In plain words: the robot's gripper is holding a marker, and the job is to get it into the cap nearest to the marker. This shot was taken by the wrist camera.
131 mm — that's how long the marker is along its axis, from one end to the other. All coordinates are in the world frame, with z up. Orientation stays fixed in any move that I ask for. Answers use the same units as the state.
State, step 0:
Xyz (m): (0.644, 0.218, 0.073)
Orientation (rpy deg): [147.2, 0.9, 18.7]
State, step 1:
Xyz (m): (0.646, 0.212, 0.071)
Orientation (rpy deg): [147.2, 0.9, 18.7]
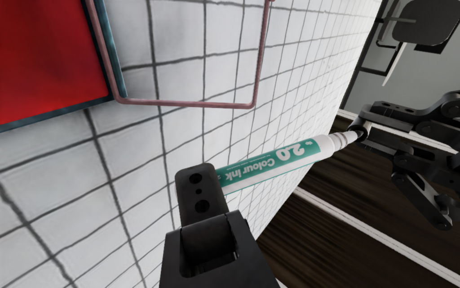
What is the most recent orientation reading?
[147.2, 0.9, 18.7]
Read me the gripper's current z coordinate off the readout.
0.071 m
